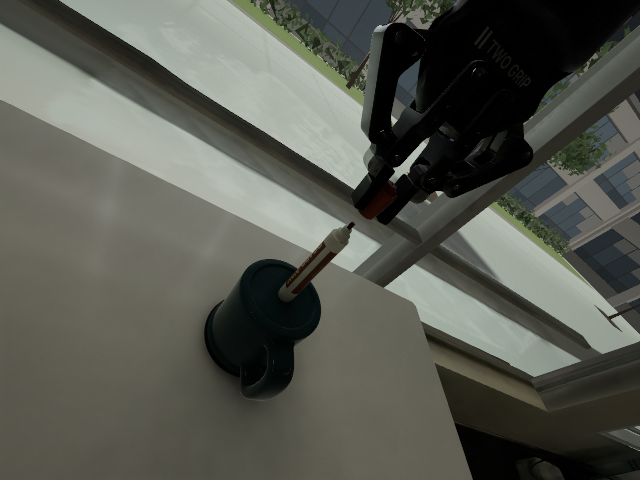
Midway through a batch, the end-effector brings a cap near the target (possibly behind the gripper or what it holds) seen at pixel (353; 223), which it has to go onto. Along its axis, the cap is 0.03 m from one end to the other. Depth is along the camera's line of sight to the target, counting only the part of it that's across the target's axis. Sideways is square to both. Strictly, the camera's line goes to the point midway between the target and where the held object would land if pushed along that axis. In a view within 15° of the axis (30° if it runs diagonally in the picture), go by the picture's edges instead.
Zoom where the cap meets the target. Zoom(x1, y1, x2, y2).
zoom(320, 170, 420, 270)
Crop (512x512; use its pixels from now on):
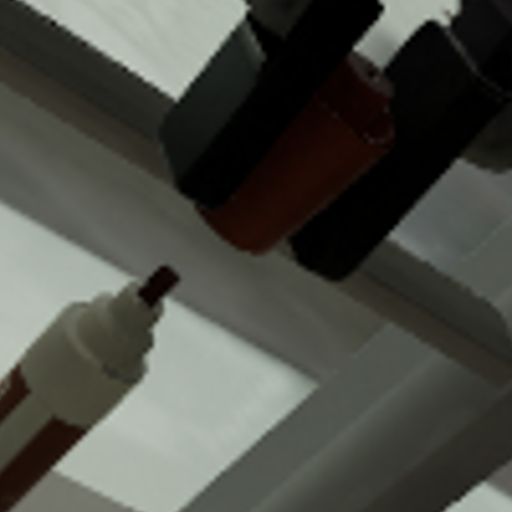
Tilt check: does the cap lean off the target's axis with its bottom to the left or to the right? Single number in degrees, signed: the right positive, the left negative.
-2
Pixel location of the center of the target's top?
(170, 273)
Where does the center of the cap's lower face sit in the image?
(229, 209)
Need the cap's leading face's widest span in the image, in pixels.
118 px
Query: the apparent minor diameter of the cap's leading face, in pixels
53 px
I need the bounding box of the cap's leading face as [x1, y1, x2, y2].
[182, 164, 274, 256]
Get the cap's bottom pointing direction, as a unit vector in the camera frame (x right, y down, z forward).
[-0.56, 0.57, 0.60]
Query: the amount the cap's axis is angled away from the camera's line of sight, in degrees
64°
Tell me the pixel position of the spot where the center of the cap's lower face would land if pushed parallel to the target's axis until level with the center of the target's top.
(169, 272)
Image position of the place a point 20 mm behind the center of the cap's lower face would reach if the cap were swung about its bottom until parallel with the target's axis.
(318, 115)
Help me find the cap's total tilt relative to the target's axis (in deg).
5°
